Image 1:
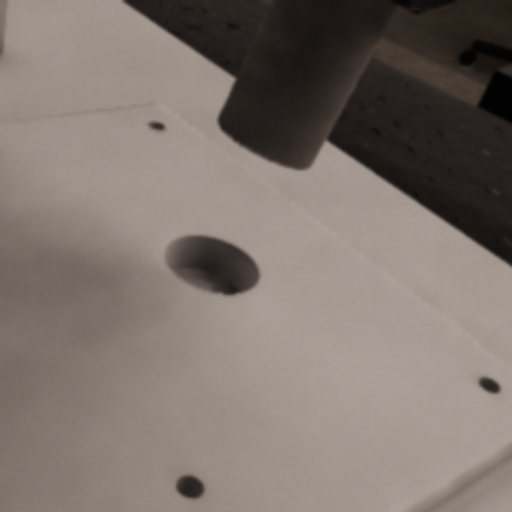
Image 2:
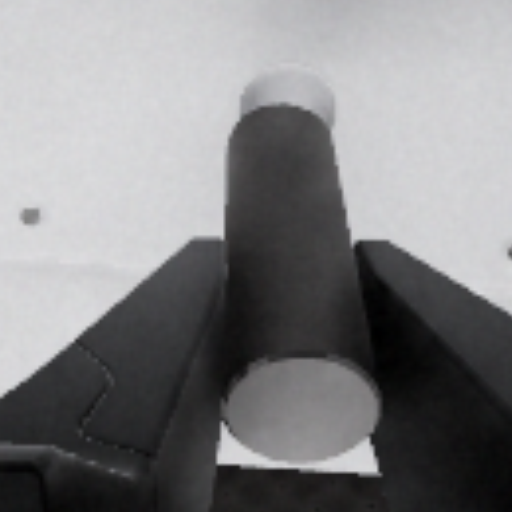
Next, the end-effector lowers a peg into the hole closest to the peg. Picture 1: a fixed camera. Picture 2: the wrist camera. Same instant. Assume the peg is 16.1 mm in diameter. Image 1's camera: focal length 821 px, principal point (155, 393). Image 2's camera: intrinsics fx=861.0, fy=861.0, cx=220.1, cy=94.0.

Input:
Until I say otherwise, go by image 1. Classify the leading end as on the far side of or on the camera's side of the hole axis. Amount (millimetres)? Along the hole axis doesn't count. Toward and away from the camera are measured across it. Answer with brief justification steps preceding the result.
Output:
Image 1: leading end at (263, 145), hole at (212, 263)
Image 2: leading end at (279, 148), hole at (287, 111)
Let g be the gap along the axis, d the offset away from image 1's camera, and s the offset to the right in image 1
s ≈ 1.9 mm
In image 1 it looks 19.3 mm out along the axis: 0.85 g + 0.53 d = 19.3
In image 2 it looks 5.0 mm out along the axis: 0.29 g + 0.91 d + 0.29 s = 5.0
Solving: g = 24.5 mm, d = -2.9 mm
So: camera's side, 2.9 mm
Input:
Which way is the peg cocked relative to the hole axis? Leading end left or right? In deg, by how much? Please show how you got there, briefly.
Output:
Leading end at (263, 145)
20 mm back along its center line: (328, 15)
If it were straight, that would be at (308, 11)
The difference has a component of 21.0 px right
At about 7.19 px/mm, that's 21.0 / 7.19 = 2.9 mm
Its rear end leans asin(2.9 / 20) = 8° that way, so its leading end points left
So: left, 8 degrees
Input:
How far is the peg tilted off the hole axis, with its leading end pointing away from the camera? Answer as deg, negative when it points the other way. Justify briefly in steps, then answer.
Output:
If it were straight, the peg would be seen about 67° from end-on
It's seen about 78° from end-on
Its rear end leans 78 - 67 = 11° away from the camera, so its leading end points towards the camera
So: -11
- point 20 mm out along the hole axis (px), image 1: (245, 160)
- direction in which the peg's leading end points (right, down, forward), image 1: [-0.40, 0.77, 0.51]
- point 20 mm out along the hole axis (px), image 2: (297, 147)
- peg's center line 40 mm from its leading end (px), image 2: (295, 345)
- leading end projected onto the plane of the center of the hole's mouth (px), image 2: (270, 104)
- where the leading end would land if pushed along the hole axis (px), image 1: (219, 274)
